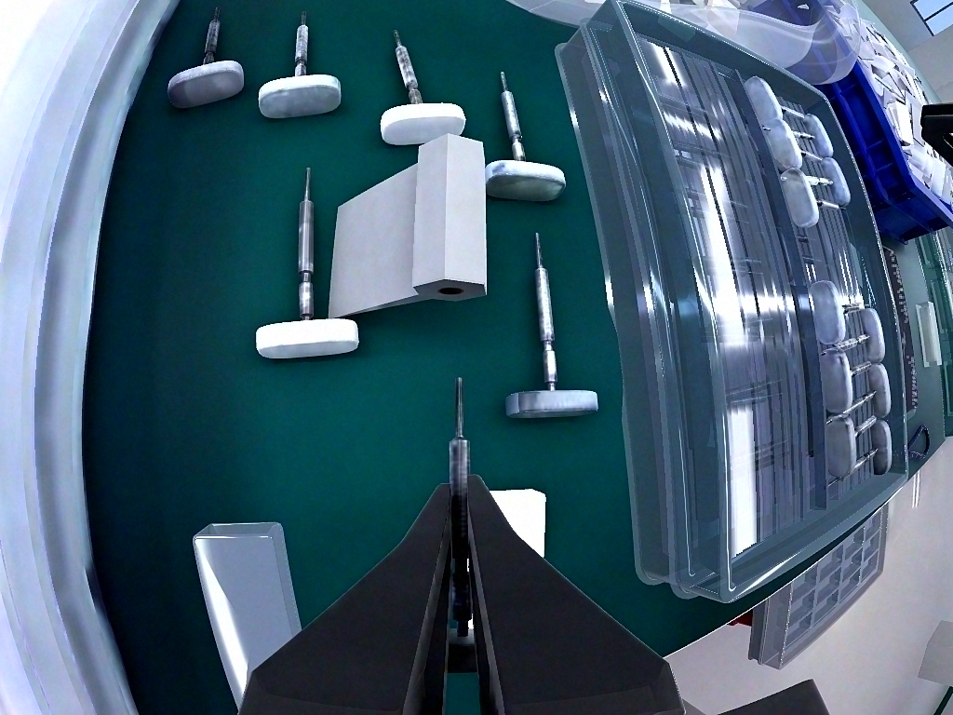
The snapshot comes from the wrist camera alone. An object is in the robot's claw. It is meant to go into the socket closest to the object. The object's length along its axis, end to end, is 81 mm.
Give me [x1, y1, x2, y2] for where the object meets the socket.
[340, 250, 580, 490]
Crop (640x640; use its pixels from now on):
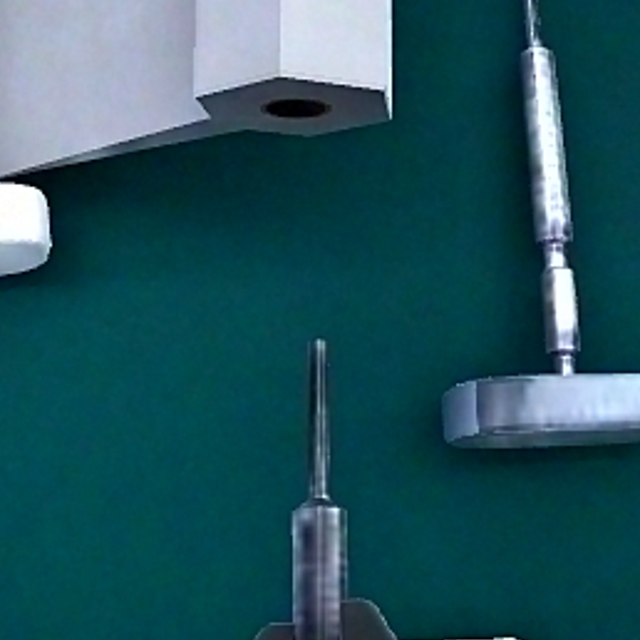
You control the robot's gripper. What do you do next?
Swing the object's rear end 15 deg farther from the camera, pivoting on its leading end. Shift the object 2.5 mm left and 2.8 mm closer to the camera. Then guide it straight in.
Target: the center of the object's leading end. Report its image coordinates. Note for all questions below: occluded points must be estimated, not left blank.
(318, 340)
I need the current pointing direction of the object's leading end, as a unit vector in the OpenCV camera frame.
[-0.02, -0.92, 0.39]
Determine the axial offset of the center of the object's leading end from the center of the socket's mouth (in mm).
25.2
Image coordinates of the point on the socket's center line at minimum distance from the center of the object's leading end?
(294, 337)
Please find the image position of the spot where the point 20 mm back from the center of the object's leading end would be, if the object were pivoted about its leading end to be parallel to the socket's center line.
(319, 524)
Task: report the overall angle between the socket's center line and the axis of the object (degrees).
15
